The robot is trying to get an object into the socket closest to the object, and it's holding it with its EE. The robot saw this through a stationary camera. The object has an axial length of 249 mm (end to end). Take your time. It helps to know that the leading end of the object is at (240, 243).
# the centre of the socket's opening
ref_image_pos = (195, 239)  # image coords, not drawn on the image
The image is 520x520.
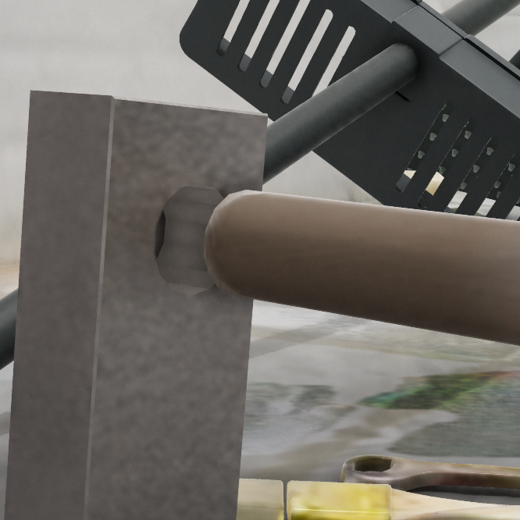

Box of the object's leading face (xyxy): [203, 189, 275, 296]
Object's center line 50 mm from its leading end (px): (405, 266)
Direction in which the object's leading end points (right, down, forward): [-0.79, -0.14, 0.59]
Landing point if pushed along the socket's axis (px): (220, 240)
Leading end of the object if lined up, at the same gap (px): (215, 242)
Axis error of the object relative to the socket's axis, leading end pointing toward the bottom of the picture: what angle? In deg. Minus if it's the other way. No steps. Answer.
0
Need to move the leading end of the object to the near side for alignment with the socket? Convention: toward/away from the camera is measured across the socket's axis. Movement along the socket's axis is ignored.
Yes
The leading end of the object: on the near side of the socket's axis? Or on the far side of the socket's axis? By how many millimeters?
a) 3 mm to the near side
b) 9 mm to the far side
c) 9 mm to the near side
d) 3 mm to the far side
b
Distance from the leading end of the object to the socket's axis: 9 mm
